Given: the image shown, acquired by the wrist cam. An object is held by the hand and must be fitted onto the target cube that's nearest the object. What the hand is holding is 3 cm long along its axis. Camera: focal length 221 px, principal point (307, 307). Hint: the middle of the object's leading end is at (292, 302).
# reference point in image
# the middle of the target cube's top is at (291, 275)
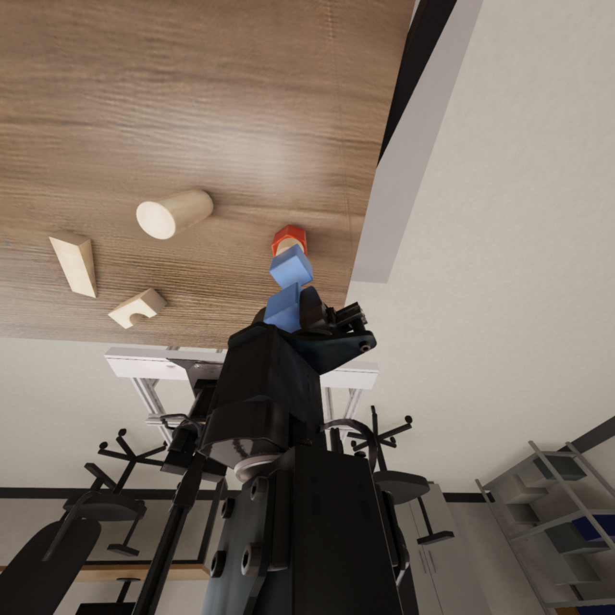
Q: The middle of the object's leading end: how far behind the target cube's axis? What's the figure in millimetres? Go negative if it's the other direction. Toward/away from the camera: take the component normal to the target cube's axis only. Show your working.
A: Leading end at (292, 302), target cube at (291, 275)
Gap along the axis ≈ 22.8 mm
Pushed straight on, it lands at (293, 288)
Its miss has a component of 12.3 px away from the viewer
Scale that way ≈ 0.99 px/mm
Offset = 12.3 / 0.99 = 12.4 mm
Answer: +12.4
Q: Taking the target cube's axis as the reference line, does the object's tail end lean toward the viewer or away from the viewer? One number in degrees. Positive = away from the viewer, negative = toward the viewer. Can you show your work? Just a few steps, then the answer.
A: Leading end at (292, 302)
30 mm back along its center line: (291, 326)
If it were straight, that would be at (290, 325)
The difference has a component of 0.7 px away from the viewer
At about 1.08 px/mm, that's 0.7 / 1.08 = 0.6 mm
Its tail end leans asin(0.6 / 30) = 1° that way, so its leading end points toward the viewer
Answer: +1
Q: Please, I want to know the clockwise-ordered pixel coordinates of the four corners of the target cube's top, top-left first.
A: (267, 271), (297, 254), (314, 280), (286, 295)
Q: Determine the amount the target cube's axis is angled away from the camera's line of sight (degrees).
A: 27°
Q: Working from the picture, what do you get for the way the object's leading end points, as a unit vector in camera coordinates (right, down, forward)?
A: [-0.02, -0.59, 0.81]
